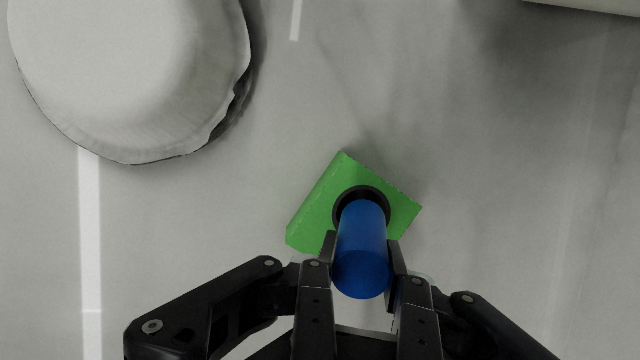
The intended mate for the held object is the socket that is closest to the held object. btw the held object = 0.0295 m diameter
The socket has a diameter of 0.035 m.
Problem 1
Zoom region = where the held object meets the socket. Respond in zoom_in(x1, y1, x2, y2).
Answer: zoom_in(280, 160, 440, 320)
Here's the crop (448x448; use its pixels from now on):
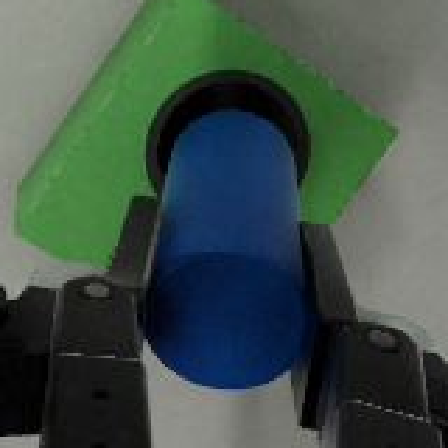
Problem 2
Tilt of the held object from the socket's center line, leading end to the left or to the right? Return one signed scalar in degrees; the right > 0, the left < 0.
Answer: 14
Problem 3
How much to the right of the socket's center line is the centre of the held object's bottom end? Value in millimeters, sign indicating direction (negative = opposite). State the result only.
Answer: 0.0
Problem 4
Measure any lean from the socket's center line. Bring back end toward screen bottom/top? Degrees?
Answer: Toward screen top, 9°
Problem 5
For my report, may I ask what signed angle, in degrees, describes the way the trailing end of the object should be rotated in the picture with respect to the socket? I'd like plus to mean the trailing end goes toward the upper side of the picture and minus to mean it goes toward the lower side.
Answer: +9°
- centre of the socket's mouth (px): [228, 151]
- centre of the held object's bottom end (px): [231, 165]
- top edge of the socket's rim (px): [229, 81]
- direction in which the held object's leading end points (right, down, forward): [0.15, -0.33, 0.93]
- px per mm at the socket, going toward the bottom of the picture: 3.9
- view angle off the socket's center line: 21°
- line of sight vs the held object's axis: 27°
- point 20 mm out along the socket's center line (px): [248, 177]
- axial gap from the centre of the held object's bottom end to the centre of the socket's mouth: 4.3 mm
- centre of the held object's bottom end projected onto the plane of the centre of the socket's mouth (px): [227, 160]
